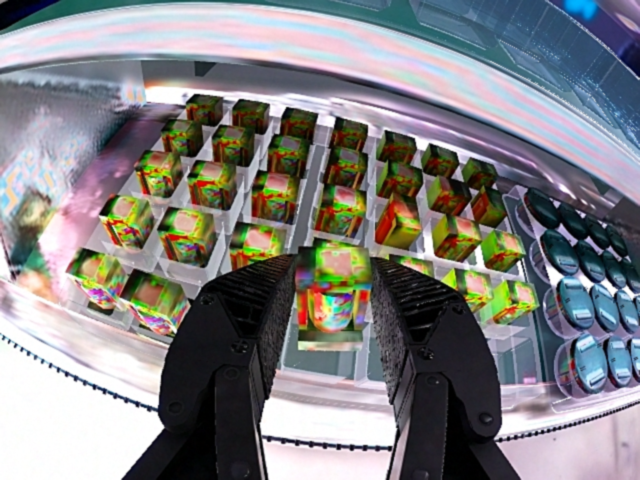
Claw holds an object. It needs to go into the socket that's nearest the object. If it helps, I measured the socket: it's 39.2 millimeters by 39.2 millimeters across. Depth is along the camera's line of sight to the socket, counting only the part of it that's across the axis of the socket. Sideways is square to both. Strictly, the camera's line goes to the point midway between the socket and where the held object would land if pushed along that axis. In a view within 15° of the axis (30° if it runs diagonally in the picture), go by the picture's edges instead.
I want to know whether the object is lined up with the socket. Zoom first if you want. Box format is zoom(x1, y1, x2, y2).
zoom(200, 180, 410, 390)
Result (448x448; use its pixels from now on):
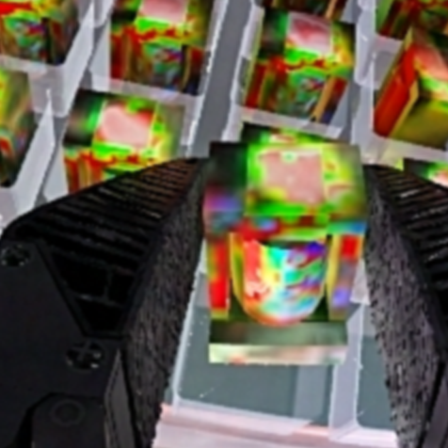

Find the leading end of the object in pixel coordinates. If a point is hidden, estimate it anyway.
[276, 313]

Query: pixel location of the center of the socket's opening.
[258, 340]

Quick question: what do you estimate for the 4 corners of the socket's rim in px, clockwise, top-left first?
[197, 258], [336, 285], [323, 423], [170, 397]

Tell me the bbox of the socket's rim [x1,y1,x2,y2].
[170, 258, 336, 423]

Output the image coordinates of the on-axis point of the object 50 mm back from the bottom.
[284, 182]

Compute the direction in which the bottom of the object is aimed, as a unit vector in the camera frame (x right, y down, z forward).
[-0.01, 0.75, 0.66]

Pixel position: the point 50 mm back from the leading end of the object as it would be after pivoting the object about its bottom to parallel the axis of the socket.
[327, 228]

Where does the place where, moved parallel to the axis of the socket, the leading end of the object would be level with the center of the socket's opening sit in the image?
[270, 323]

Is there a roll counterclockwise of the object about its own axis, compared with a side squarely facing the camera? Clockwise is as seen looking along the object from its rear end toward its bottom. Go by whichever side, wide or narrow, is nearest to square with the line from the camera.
yes

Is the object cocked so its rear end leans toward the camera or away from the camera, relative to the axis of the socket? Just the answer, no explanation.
away

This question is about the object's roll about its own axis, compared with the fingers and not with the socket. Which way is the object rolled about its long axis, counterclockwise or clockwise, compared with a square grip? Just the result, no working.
counterclockwise

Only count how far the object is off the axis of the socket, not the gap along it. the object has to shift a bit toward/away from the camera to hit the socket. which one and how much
toward, 6.0 mm

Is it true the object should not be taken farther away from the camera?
Yes

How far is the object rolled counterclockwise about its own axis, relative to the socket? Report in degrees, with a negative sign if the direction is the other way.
6
